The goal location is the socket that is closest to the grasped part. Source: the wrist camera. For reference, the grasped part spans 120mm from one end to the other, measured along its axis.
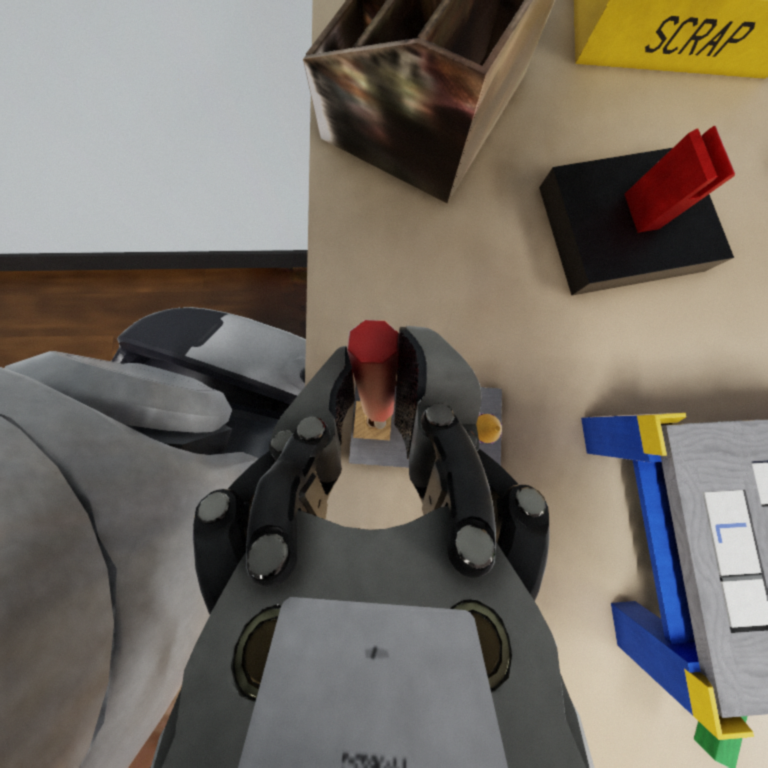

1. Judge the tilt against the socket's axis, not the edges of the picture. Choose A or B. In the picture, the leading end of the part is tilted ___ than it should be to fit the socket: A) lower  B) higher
A
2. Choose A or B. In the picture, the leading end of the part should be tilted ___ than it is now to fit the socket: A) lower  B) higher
B
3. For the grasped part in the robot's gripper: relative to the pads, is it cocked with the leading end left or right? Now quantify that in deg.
Right, 1°
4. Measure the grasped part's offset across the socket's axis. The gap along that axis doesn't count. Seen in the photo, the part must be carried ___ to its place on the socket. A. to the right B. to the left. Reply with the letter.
B
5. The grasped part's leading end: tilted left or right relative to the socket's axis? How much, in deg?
Right, 1°
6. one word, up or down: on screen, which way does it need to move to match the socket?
up
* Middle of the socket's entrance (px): (372, 420)
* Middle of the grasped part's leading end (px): (380, 423)
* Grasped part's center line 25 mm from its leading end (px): (379, 414)
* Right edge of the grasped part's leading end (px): (385, 423)
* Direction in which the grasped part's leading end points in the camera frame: [0.01, 0.37, 0.93]
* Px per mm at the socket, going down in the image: 1.2
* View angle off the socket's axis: 2°
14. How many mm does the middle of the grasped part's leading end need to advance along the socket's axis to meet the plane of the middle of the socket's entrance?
Hard to tell from nearly end-on: roughly 16 to 41 mm. A side view would settle it.
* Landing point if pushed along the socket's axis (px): (380, 423)
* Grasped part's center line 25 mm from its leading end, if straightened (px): (379, 423)
